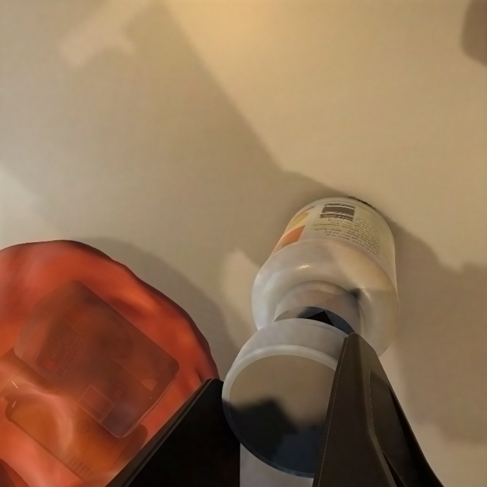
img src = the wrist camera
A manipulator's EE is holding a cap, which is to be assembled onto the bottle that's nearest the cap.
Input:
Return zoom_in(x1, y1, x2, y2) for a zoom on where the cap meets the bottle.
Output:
zoom_in(130, 207, 410, 487)
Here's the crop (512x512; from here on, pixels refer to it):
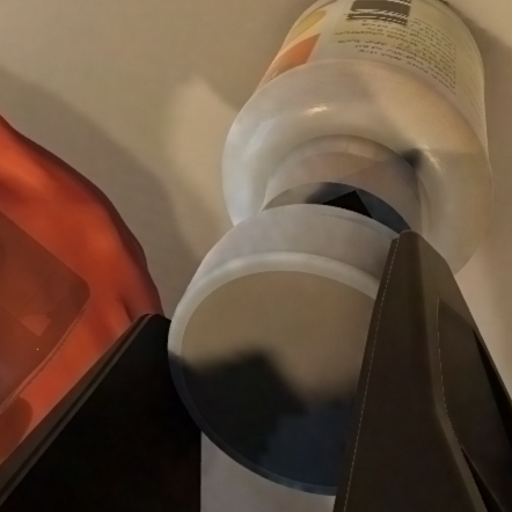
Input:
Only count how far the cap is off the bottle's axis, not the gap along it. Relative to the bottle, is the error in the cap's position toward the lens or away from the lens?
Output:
Toward the lens
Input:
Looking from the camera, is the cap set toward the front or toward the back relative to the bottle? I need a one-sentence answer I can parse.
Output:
It is set toward the front.
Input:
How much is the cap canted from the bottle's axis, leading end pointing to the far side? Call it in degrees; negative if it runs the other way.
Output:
+1
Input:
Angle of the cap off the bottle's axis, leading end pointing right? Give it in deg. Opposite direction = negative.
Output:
+1
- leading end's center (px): (322, 317)
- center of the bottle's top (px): (333, 257)
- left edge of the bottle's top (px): (250, 233)
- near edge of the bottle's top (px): (351, 184)
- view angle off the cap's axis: 38°
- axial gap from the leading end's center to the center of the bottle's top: 24 mm
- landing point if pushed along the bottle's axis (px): (343, 230)
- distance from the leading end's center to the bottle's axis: 6 mm
